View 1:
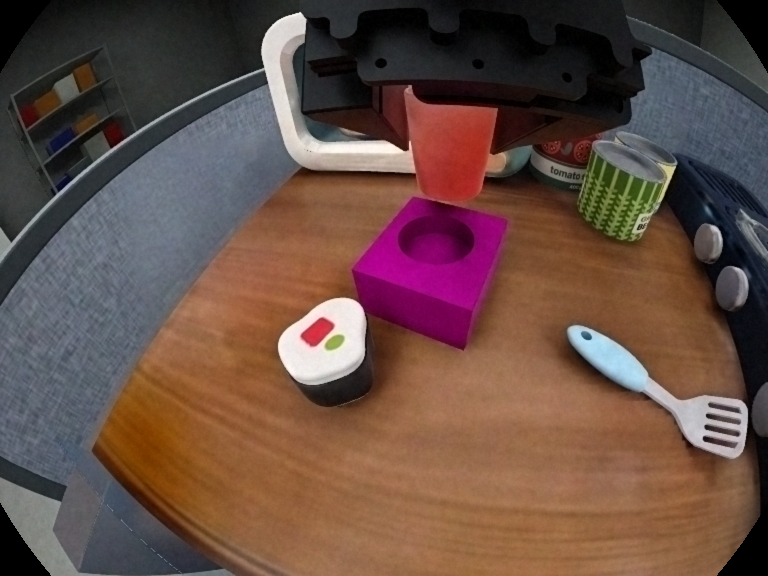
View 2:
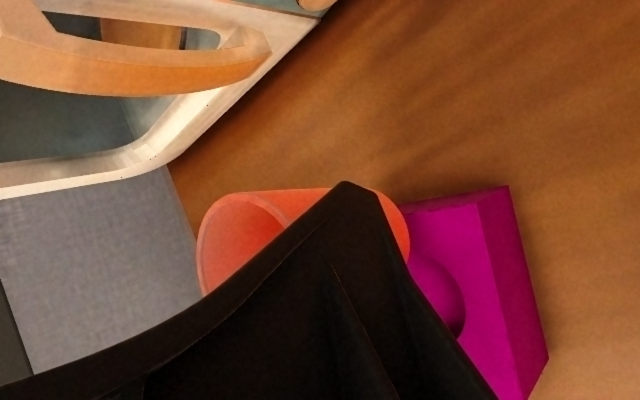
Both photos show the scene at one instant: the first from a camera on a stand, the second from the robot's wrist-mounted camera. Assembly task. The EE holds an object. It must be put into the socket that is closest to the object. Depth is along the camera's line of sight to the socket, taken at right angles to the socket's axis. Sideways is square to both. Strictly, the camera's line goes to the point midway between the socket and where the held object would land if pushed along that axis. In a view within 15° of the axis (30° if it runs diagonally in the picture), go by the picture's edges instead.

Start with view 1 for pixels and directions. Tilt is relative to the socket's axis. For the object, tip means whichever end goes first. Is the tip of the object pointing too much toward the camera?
Yes
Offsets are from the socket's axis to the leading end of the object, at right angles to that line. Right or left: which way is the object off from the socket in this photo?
It's off to the right.
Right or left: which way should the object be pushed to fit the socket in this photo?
It should be pushed to the left.
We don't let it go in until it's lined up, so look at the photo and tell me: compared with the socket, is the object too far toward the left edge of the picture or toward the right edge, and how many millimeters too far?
Toward the right edge, 6 mm
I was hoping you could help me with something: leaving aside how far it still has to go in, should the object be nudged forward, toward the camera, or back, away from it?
forward
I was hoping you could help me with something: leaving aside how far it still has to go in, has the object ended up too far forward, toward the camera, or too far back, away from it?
back
